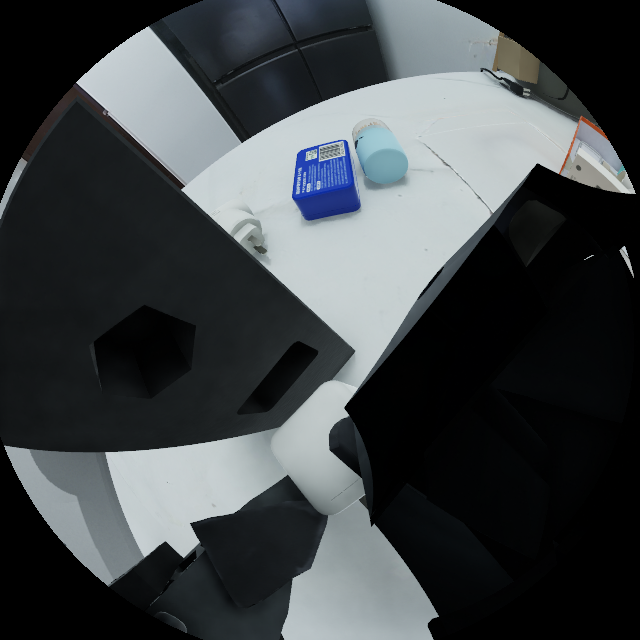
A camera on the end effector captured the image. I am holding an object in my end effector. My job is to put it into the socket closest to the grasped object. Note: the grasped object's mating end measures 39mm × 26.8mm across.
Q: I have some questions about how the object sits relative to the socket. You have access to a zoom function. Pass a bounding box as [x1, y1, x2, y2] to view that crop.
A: [180, 300, 390, 510]
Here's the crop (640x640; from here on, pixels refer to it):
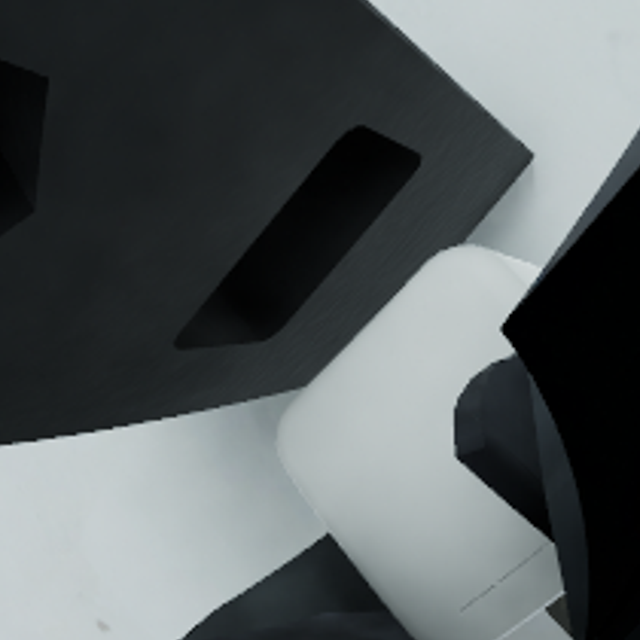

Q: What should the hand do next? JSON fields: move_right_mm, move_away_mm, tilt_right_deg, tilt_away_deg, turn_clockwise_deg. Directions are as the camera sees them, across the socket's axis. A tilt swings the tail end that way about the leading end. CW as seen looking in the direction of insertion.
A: {"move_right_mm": -0.7, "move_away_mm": -0.8, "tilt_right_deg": 6, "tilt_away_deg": 9, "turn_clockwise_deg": 1}

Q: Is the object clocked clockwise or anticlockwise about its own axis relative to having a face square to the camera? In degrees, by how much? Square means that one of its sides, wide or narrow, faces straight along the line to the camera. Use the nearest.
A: 21° anticlockwise

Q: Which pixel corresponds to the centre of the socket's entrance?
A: (304, 249)

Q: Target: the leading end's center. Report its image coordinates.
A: (399, 339)

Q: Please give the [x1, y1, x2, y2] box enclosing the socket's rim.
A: [164, 120, 427, 351]

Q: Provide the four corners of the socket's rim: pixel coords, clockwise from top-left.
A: (353, 120), (427, 157), (271, 340), (164, 351)

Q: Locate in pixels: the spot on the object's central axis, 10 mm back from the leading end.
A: (445, 394)

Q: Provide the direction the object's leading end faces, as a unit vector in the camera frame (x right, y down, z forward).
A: [-0.60, -0.55, 0.58]

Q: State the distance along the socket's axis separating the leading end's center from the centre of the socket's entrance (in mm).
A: 18.5

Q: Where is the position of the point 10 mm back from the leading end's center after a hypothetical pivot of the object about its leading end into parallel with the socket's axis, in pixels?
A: (452, 390)

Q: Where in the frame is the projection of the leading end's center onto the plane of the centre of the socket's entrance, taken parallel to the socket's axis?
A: (309, 247)

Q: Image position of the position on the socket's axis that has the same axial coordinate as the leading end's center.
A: (395, 341)
